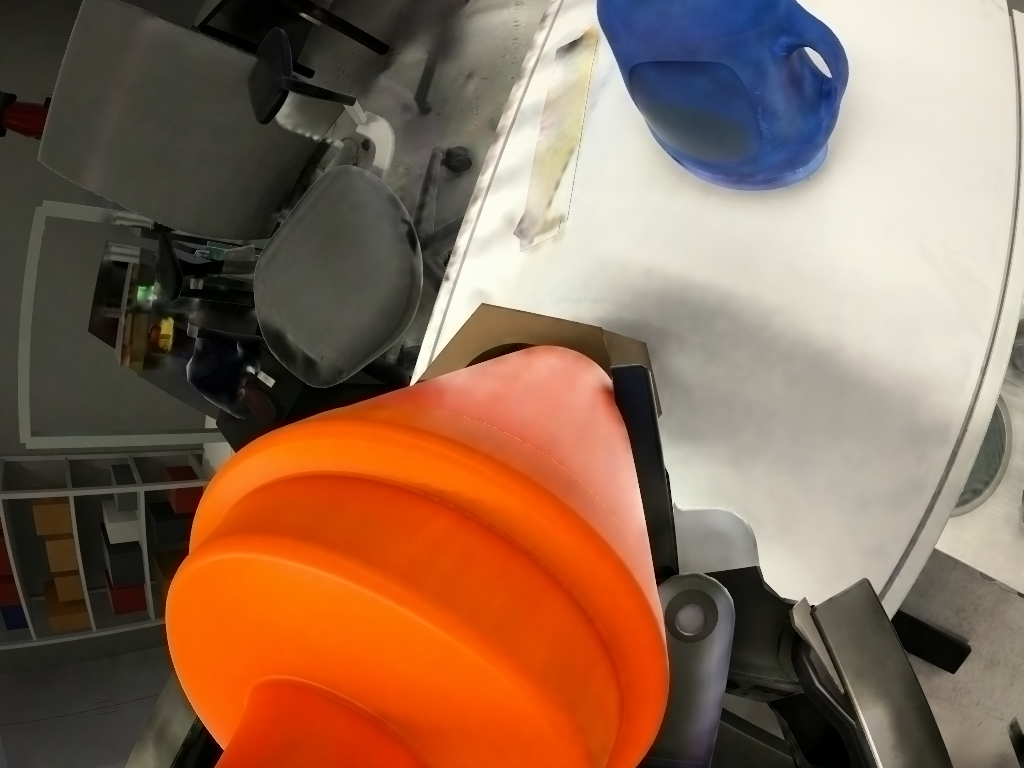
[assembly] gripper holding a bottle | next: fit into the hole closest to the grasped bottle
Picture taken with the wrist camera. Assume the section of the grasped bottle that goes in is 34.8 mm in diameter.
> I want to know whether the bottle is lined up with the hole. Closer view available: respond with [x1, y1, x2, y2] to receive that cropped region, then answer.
[240, 140, 830, 730]
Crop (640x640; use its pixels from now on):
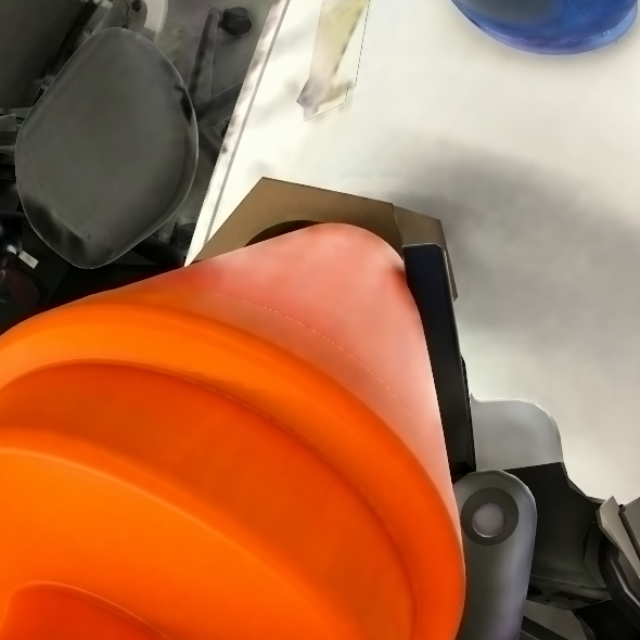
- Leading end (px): [334, 304]
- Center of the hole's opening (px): [302, 301]
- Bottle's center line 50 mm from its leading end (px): [286, 386]
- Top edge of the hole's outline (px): [302, 220]
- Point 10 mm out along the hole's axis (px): [294, 310]
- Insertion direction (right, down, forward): [0.18, -0.11, 0.98]
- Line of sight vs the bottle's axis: 13.3 deg
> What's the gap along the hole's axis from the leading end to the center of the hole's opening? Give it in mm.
Can't tell exactly when looking along the axis: probably 2 to 15 mm. A look from the side would settle it.
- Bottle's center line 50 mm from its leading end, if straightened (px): [288, 379]
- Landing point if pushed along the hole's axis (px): [337, 299]
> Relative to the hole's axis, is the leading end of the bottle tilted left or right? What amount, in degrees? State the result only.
Right, 0.3 deg
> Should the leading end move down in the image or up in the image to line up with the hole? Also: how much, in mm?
Down, 0.9 mm
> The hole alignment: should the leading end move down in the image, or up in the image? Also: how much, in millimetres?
Down, 0.9 mm
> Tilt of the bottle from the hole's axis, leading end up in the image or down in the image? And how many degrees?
Up, 1.0 deg
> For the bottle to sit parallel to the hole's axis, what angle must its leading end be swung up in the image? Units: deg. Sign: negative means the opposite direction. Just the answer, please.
-1.0
